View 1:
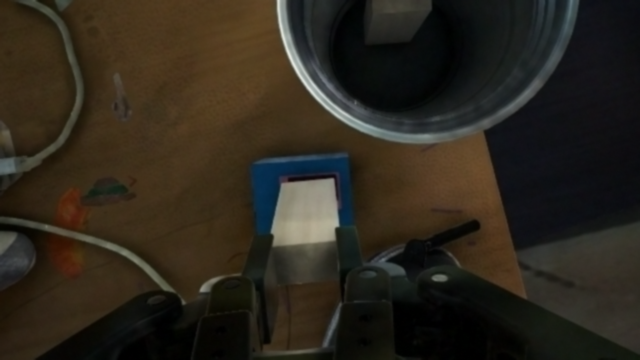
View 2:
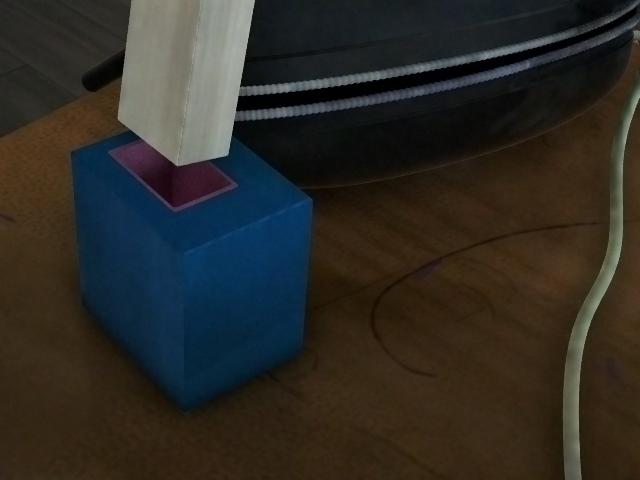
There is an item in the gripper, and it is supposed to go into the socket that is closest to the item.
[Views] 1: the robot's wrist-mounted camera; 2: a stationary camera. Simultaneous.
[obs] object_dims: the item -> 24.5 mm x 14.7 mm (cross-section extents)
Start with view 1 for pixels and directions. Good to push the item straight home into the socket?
No. Tilt the item's back end 2° to the left and 11° toward the top of the picture, pivoting on its leading end. Then push it straight in.
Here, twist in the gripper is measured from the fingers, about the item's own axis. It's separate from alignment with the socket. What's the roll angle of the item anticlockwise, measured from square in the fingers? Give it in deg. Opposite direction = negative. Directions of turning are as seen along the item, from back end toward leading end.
1
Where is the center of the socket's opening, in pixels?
(310, 192)
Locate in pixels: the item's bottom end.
(309, 195)
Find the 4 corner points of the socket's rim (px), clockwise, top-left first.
(281, 177), (336, 173), (338, 207), (284, 211)
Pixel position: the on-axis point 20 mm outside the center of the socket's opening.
(307, 198)
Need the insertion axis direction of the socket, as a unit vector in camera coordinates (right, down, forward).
[0.04, -0.10, 0.99]
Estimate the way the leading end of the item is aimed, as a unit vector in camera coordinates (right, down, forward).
[0.00, -0.28, 0.96]
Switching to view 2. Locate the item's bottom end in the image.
(172, 138)
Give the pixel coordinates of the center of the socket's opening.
(172, 168)
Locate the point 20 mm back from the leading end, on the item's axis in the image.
(183, 58)
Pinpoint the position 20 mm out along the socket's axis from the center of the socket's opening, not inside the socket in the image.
(171, 96)
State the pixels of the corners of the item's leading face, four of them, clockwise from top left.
(116, 119), (167, 110), (229, 156), (176, 167)
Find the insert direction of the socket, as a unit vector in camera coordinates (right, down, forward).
[-0.06, 0.78, 0.62]
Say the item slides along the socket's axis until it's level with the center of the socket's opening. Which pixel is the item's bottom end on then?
(172, 168)
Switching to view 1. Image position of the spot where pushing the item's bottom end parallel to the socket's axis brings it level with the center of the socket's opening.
(310, 193)
